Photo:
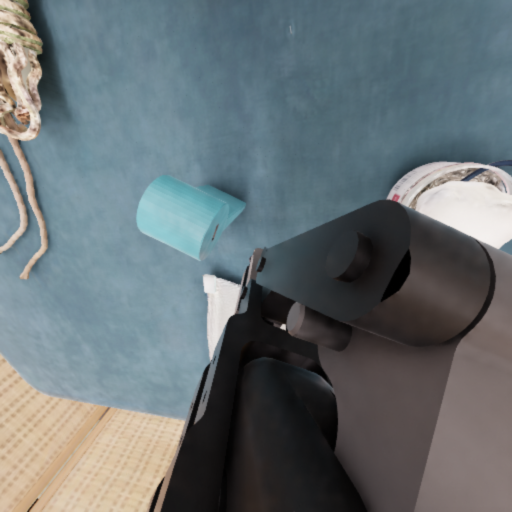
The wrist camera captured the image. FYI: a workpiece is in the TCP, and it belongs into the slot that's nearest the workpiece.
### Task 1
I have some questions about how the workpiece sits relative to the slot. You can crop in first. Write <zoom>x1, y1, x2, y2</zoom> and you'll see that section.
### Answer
<zoom>190, 190, 290, 290</zoom>
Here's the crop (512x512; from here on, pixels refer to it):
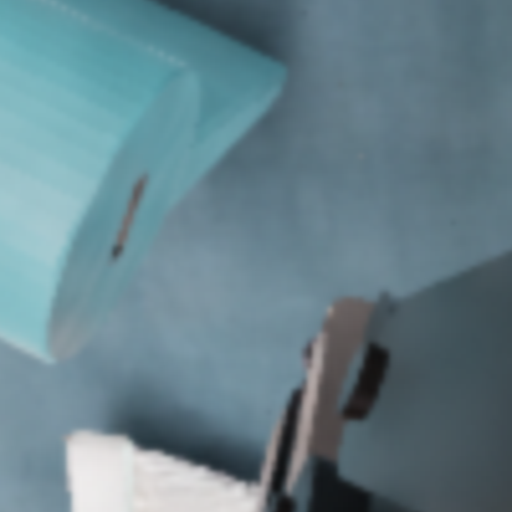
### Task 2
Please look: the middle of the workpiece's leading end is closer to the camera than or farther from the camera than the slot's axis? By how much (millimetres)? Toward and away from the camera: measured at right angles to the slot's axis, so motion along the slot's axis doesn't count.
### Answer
Unclear from this view: probably between 10.0 mm closer and 2.0 mm farther. A closer look or another angle would help.
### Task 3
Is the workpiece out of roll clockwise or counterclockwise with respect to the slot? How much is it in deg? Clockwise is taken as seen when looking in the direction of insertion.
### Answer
Unclear from this view: somewhere between 2° counterclockwise and 35° counterclockwise. A closer look or another angle would help.
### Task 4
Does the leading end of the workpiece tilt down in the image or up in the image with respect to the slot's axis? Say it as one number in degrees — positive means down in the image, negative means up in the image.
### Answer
1
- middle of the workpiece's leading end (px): (305, 348)
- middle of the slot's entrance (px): (128, 219)
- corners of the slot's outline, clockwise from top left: (136, 183), (148, 173), (120, 253), (108, 264)
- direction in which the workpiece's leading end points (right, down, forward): [-0.90, -0.43, 0.02]
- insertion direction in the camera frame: [-0.90, -0.44, 0.01]
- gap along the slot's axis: 25.2 mm
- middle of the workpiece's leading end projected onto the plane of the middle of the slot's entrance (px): (110, 253)
